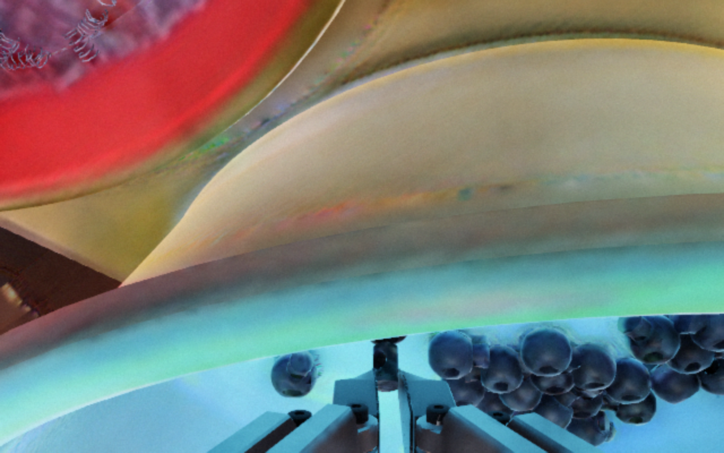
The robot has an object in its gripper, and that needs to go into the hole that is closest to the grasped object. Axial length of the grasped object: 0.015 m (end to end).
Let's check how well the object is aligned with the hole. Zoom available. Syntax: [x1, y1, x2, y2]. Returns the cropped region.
[310, 290, 430, 410]
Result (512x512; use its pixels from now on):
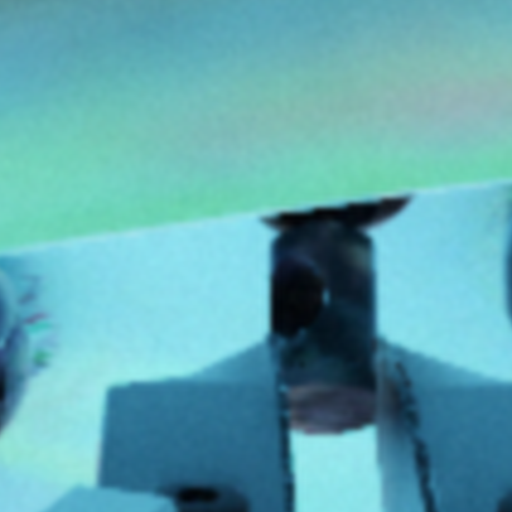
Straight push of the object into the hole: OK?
Yes. It's lined up and straight, so slide it straight in.
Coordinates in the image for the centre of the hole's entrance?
x=324, y=203
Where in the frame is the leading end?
x=321, y=223
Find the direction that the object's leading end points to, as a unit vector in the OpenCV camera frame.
[0.00, -0.80, 0.59]
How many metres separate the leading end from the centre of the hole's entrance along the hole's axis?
0.0016 m
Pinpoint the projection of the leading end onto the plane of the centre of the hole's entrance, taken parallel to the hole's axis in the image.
x=321, y=204
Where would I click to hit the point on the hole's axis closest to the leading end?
x=324, y=222
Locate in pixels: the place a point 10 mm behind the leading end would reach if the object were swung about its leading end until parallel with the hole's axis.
x=322, y=342
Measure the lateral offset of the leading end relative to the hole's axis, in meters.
0.0003
